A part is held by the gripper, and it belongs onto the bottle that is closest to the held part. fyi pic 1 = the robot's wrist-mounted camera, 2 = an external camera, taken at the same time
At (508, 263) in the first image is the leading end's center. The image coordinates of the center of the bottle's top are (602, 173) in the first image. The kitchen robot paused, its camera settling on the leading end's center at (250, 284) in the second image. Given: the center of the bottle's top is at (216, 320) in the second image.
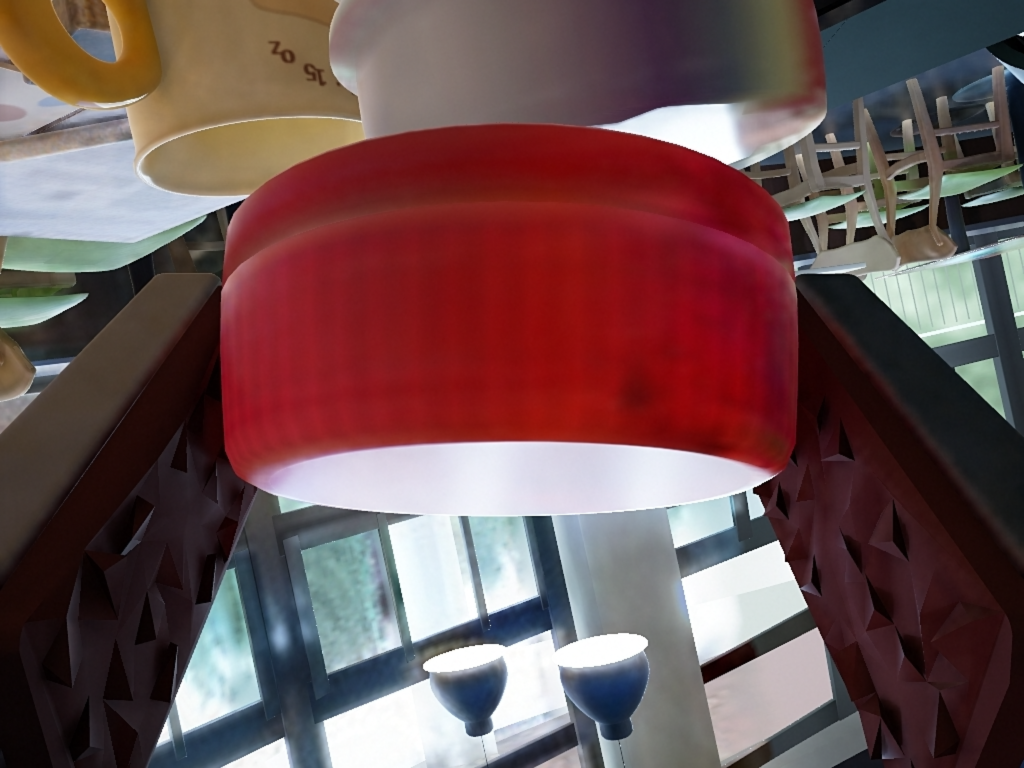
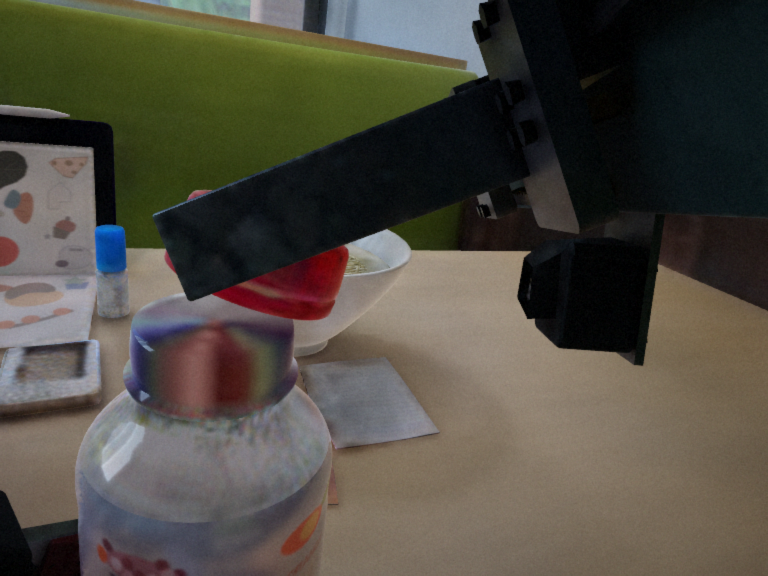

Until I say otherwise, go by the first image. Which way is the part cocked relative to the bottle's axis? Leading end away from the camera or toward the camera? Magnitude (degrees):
away, 15°

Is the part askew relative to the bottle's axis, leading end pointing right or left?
right

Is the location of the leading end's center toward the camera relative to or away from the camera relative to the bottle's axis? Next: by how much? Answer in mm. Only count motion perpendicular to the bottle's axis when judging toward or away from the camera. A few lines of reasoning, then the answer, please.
The first image: leading end at (508, 263), bottle at (602, 173)
The second image: leading end at (250, 284), bottle at (216, 320)
Let g be the gap along the axis, d the offset away from the first image's camera, and s the offset to the right in the first image
s ≈ -8.7 mm
In the first image it looks 4.8 mm out along the axis: 0.98 g + 0.21 d + 0.01 s = 4.8
In the second image it looks 7.8 mm across the axis (right is positive): -0.97 d - 0.23 s = 7.8
Solving: g = 6.3 mm, d = -6.0 mm
Final answer: toward, 6.0 mm
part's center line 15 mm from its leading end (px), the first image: (510, 457)
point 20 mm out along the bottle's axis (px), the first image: (653, 412)
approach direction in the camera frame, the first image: [-0.21, -0.98, 0.01]
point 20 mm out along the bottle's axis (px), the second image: (218, 237)
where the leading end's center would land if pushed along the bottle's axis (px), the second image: (249, 307)
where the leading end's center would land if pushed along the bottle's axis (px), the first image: (491, 182)
